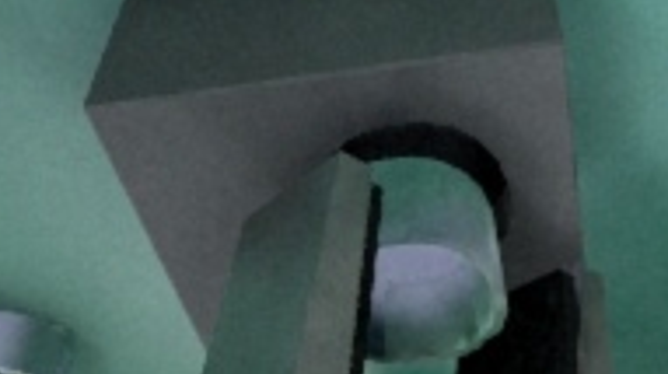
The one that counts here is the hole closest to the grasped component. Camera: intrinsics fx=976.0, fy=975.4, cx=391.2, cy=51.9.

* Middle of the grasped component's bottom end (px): (406, 222)
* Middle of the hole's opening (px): (417, 203)
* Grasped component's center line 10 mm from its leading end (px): (409, 286)
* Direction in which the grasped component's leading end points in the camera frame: [-0.04, -0.66, 0.75]
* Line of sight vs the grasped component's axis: 51 degrees
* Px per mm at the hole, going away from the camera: 5.1
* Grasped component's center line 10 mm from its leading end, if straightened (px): (406, 283)
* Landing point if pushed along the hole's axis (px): (405, 199)
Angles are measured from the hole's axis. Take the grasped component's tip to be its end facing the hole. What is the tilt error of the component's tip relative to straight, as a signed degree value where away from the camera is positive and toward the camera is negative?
-4°
